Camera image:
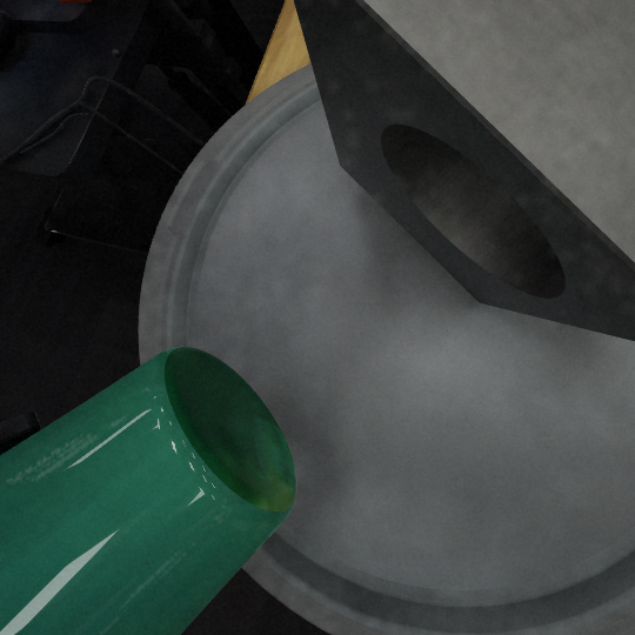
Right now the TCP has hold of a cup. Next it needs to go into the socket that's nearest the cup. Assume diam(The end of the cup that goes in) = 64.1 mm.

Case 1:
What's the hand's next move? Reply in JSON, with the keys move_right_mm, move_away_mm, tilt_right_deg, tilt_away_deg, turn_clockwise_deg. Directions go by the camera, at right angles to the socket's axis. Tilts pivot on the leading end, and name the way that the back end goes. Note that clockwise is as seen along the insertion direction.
{"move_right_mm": 4.7, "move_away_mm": -6.1, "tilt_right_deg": 6, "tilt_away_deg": 6, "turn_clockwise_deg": 0}
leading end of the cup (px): (241, 417)
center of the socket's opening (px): (462, 217)
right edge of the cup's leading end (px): (299, 494)
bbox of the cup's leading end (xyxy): [169, 344, 300, 508]
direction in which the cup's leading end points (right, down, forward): [0.77, -0.62, 0.14]
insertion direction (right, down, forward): [0.70, -0.71, 0.04]
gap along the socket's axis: 86.8 mm
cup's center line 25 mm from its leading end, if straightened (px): (179, 480)
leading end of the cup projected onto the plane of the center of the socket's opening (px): (446, 210)
